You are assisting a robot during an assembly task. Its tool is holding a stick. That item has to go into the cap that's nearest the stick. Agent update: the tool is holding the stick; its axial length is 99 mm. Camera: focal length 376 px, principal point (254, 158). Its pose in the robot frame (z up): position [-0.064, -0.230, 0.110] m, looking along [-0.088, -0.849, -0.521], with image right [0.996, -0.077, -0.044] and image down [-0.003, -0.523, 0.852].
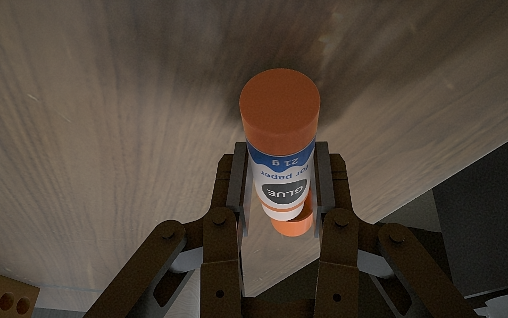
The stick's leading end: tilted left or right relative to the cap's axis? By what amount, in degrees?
0°

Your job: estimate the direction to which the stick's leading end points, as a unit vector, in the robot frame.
[0.00, -1.00, -0.09]

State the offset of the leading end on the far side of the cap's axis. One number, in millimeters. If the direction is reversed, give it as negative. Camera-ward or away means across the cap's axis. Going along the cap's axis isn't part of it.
-2.2

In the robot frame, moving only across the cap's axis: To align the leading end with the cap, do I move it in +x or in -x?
+x

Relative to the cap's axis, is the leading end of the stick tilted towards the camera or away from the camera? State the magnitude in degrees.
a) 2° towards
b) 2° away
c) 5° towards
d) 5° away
d

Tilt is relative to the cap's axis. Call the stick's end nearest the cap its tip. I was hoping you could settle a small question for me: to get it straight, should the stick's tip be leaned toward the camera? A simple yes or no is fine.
Yes
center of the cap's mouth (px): (292, 200)
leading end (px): (282, 200)
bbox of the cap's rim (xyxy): [271, 181, 313, 219]
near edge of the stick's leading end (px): (282, 220)
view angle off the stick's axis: 20°
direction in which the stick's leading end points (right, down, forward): [0.08, 0.45, 0.89]
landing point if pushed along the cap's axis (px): (282, 203)
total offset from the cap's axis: 5.9 mm
